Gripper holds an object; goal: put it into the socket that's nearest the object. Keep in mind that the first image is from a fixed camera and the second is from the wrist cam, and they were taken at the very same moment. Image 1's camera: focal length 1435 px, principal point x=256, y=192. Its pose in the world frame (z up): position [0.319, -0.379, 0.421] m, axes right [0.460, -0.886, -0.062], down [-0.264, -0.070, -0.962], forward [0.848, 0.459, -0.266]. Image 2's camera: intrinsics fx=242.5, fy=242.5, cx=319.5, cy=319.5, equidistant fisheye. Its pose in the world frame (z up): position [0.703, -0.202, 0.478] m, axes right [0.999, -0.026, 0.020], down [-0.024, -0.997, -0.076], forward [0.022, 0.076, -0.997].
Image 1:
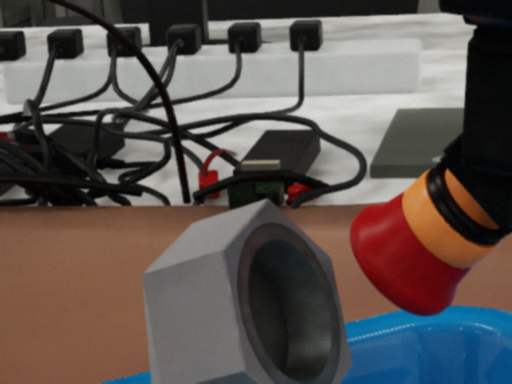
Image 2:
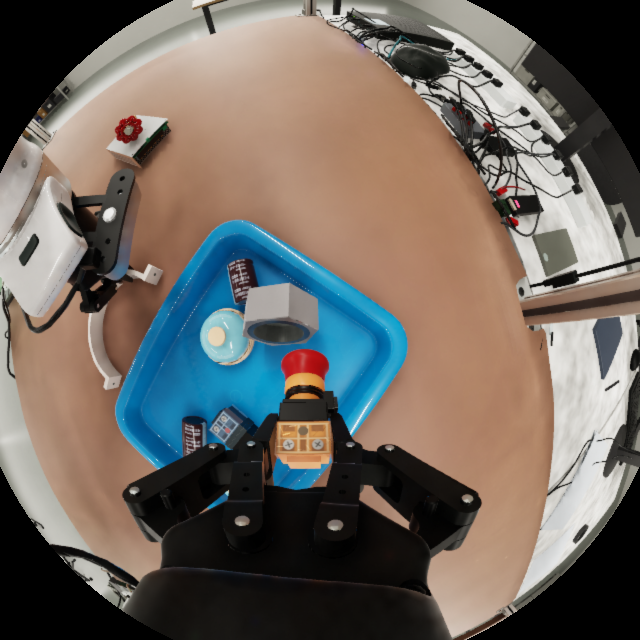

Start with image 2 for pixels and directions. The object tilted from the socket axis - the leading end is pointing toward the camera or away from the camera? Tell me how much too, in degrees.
Away, 22.4 deg
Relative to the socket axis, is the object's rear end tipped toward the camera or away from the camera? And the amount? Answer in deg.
Toward, 22.4 deg
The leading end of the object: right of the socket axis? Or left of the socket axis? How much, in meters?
Right, 0.022 m
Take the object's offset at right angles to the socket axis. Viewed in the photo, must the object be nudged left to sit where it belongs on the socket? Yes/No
Yes
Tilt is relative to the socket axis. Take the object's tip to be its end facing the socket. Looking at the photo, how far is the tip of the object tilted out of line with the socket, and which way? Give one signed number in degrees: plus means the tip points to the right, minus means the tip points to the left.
2.4°
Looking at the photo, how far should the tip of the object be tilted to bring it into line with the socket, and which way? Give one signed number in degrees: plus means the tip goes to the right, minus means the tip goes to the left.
-2.4°
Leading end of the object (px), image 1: x=393, y=268
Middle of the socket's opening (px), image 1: x=291, y=310
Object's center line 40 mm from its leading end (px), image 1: x=486, y=187
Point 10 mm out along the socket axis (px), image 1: x=319, y=302
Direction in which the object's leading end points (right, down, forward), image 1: [-0.61, 0.60, 0.52]
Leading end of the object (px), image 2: x=305, y=362
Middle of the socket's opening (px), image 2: x=278, y=333
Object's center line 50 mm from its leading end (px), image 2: x=304, y=419
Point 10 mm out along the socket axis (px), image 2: x=278, y=344
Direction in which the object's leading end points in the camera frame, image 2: [-0.03, -0.68, 0.73]
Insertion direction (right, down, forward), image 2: [-0.03, -0.91, 0.42]
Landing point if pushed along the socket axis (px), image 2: x=304, y=333
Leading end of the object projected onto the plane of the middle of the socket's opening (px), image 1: x=323, y=287
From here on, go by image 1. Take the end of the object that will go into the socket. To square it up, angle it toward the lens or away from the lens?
Toward the lens
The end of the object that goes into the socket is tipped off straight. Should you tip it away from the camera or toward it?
toward
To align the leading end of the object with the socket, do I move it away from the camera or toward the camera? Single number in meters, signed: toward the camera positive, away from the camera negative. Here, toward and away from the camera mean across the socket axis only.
0.022
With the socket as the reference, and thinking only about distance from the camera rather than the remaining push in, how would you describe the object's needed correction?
Closer to the camera
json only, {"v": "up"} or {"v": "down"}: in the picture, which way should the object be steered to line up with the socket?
{"v": "down"}
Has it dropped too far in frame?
No
